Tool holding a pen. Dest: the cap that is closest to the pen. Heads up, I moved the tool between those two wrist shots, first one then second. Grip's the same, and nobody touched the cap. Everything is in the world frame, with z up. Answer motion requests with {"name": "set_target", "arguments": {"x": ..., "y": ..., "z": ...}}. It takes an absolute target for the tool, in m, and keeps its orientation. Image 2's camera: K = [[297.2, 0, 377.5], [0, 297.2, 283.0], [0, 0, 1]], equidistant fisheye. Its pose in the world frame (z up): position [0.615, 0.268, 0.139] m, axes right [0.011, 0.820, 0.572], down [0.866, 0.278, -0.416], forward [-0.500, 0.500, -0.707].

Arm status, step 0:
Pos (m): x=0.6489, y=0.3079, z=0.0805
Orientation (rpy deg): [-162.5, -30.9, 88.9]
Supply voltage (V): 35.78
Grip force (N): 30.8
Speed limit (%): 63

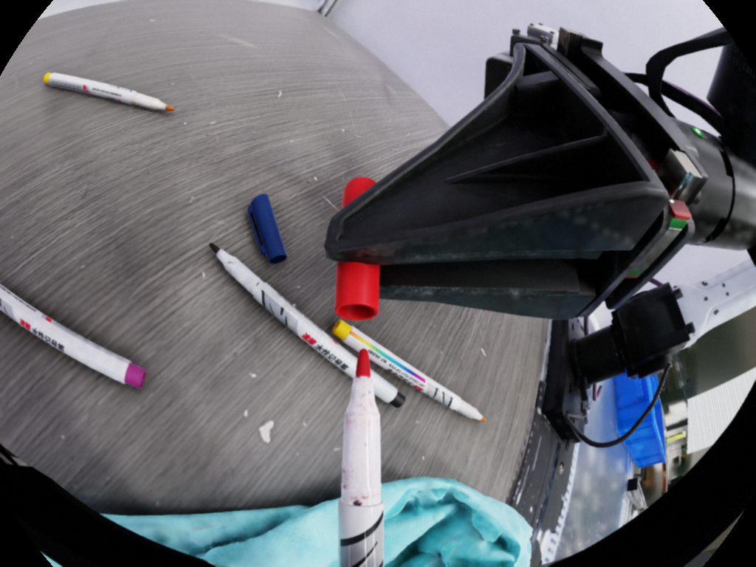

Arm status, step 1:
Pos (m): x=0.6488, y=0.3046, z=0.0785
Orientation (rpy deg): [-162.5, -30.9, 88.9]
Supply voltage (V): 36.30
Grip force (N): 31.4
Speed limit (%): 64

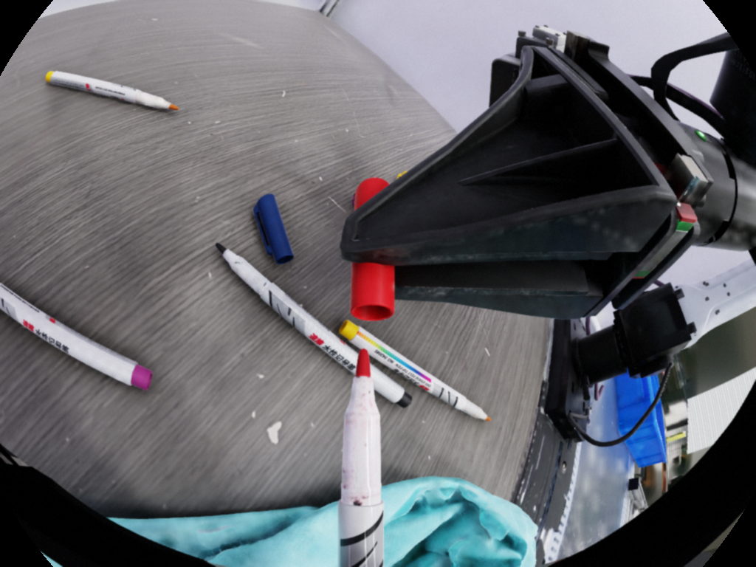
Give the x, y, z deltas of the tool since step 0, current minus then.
x=-0.0001, y=-0.0033, z=-0.0020
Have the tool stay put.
{"name": "set_target", "arguments": {"x": 0.6488, "y": 0.3046, "z": 0.0785}}
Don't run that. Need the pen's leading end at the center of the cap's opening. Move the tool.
{"name": "set_target", "arguments": {"x": 0.6405, "y": 0.3050, "z": 0.0816}}
